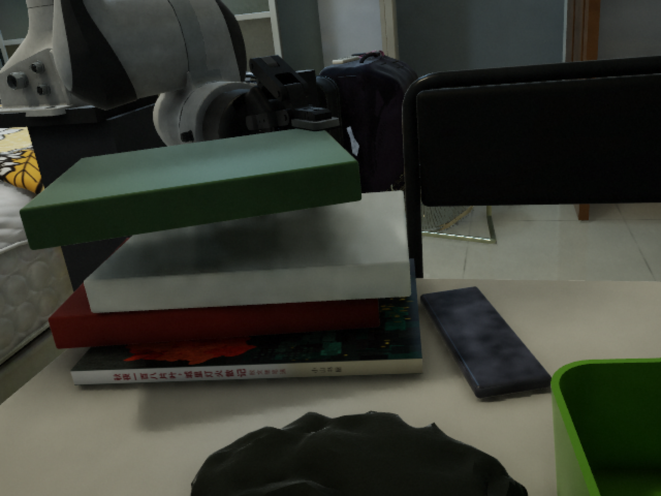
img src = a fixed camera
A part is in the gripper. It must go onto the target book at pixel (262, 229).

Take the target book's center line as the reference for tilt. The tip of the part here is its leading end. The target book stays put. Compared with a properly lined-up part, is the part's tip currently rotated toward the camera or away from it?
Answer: The tip is rotated 2° toward the camera.
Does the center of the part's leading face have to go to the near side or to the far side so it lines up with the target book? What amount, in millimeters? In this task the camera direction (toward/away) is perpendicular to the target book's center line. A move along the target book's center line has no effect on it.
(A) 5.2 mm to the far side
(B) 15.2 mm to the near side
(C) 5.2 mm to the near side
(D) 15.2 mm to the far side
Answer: D
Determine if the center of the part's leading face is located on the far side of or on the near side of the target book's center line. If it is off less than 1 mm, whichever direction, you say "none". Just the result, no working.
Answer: near side
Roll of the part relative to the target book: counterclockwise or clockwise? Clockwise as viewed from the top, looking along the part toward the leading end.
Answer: counterclockwise
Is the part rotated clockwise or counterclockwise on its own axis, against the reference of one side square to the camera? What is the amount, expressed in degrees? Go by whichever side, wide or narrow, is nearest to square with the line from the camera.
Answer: 4° clockwise
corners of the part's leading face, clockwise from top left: (88, 188), (324, 154), (362, 201), (29, 251)
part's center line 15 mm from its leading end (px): (201, 171)
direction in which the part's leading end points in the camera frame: [0.11, 0.93, 0.34]
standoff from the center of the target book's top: 35.7 mm
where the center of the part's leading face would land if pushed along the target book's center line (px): (215, 244)
